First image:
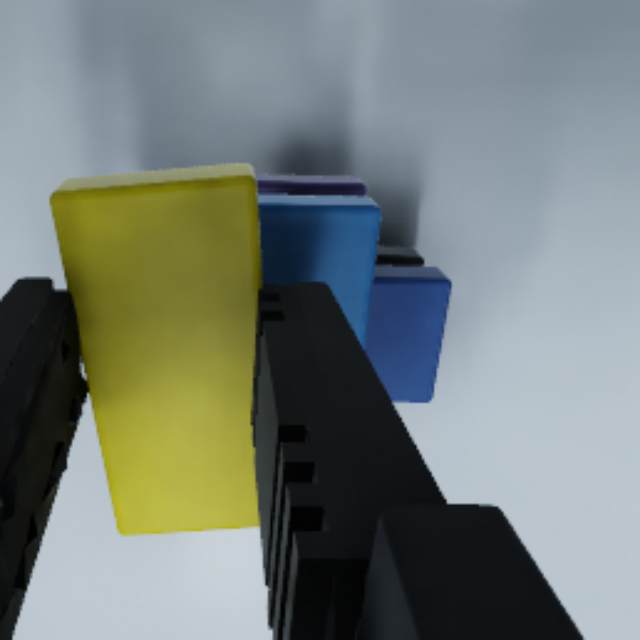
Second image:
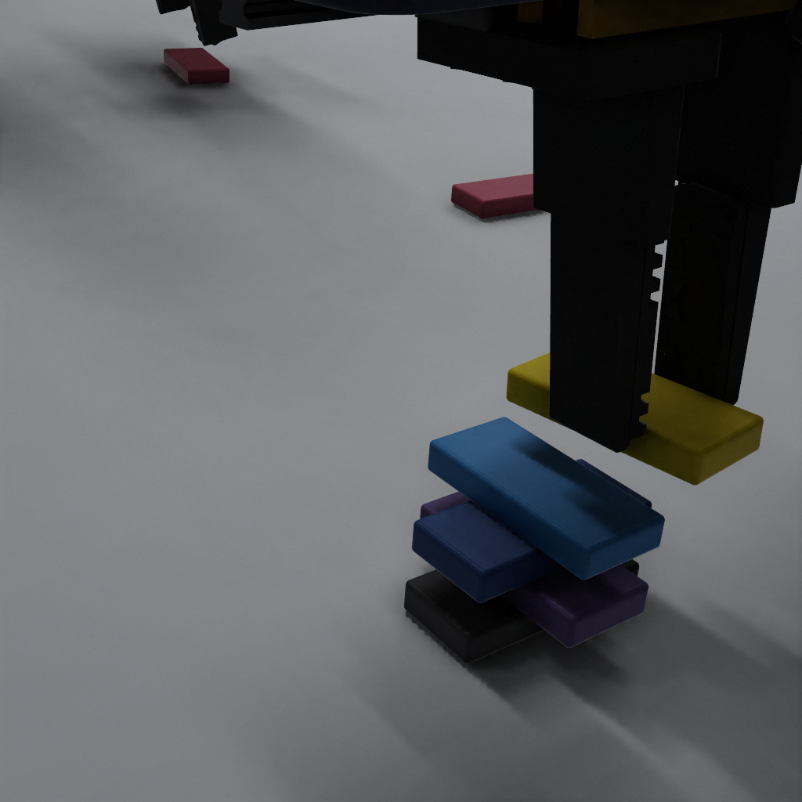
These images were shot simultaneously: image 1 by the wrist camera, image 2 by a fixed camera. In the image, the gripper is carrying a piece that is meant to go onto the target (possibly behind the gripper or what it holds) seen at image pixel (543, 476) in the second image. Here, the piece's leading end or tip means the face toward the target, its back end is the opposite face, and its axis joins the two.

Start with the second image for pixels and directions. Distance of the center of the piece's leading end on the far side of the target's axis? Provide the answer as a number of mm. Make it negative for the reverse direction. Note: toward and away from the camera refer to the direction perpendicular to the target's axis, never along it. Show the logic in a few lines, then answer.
The second image: leading end at (627, 425), target at (543, 476)
The first image: leading end at (180, 354), target at (289, 366)
Let g be the gap along the axis, d the offset away from the second image's camera, and s the offset to the right in the second image
s ≈ 13.7 mm
In the second image it looks 11.3 mm out along the axis: 0.86 g + 0.51 d - 0.02 s = 11.3
In the first image it looks -12.2 mm across the axis (right is positive): -0.88 d - 0.48 s = -12.2
Solving: g = 9.7 mm, d = 6.4 mm
Answer: 6.4

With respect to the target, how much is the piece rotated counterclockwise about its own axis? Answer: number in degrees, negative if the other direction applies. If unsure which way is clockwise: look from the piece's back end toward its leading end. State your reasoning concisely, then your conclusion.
Across its leading end, its midline runs from (538, 386) to (729, 469)
Matched to the target, that would run from (546, 382) to (721, 473)
So it's rolled about 6° counterclockwise
Answer: 6

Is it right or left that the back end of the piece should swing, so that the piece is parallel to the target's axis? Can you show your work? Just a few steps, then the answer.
Leading end at (627, 425)
10 mm back along its center line: (633, 375)
If it were straight, that would be at (636, 375)
The difference has a component of 2.9 px left
At about 5.72 px/mm, that's 2.9 / 5.72 = 0.5 mm
Its back end leans asin(0.5 / 10) = 3° that way, so its leading end points right
Answer: right

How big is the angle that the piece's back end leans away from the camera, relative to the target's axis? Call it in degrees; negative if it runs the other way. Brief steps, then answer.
Leading end at (627, 425)
10 mm back along its center line: (633, 375)
If it were straight, that would be at (636, 375)
The difference has a component of 0.3 px away from the camera
At about 2.42 px/mm, that's 0.3 / 2.42 = 0.1 mm
Its back end leans asin(0.1 / 10) = 1° that way, so its leading end points towards the camera
Answer: 1
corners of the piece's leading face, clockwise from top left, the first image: (60, 176), (253, 159), (273, 492), (124, 502)
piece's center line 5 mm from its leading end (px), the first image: (177, 375)
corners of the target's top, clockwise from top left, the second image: (426, 439), (505, 413), (669, 516), (588, 551)
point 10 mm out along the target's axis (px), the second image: (549, 428)
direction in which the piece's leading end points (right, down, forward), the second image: [-0.02, 0.89, 0.45]
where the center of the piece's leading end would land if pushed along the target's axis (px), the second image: (620, 470)
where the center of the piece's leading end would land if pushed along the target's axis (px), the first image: (185, 321)

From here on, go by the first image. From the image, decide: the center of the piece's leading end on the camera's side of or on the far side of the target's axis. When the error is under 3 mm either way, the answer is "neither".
camera's side
